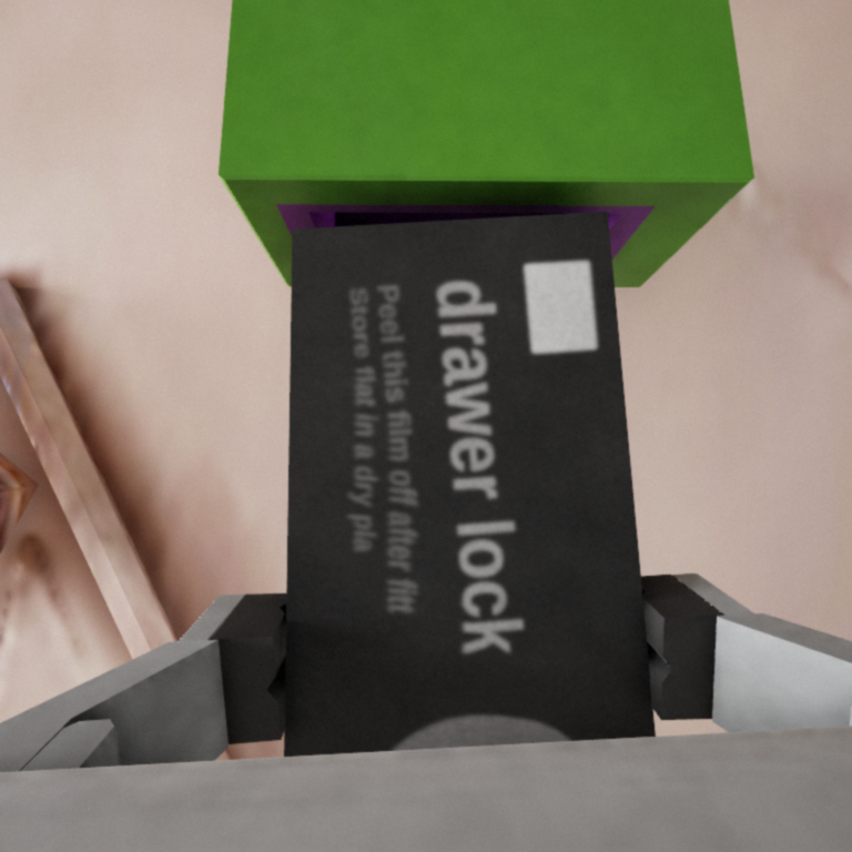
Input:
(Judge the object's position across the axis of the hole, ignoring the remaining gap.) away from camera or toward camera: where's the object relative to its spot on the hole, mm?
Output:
toward camera, 12.0 mm
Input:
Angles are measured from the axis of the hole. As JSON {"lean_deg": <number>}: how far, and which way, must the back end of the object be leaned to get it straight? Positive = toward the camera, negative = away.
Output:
{"lean_deg": 9}
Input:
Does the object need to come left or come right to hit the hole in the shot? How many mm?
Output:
Right, 2.6 mm
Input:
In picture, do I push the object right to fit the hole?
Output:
Yes
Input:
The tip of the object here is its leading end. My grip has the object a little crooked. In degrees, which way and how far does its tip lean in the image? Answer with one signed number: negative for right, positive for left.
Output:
2°
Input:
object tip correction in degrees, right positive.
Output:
2
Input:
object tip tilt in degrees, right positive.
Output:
-2
